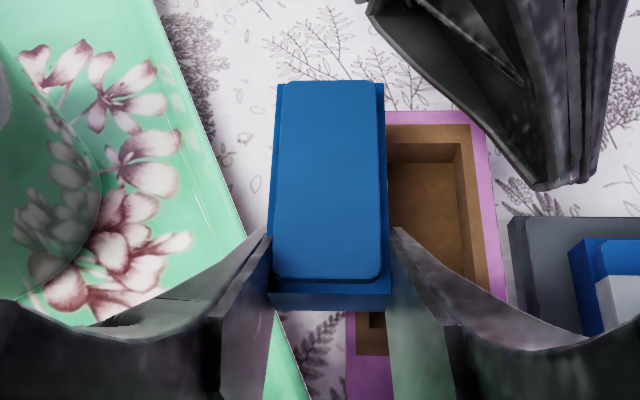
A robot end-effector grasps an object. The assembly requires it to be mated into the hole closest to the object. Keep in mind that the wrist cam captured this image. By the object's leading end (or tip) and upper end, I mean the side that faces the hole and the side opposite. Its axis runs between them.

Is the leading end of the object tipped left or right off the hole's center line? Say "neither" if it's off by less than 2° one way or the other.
neither
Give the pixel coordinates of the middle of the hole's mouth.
(418, 228)
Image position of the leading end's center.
(330, 207)
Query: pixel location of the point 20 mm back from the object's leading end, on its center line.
(328, 176)
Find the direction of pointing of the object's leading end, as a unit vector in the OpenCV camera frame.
[0.04, 0.42, 0.90]
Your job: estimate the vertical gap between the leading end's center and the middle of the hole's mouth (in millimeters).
16 mm
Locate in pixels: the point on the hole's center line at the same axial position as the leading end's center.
(425, 208)
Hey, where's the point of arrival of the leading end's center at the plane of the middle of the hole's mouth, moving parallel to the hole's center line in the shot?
(331, 226)
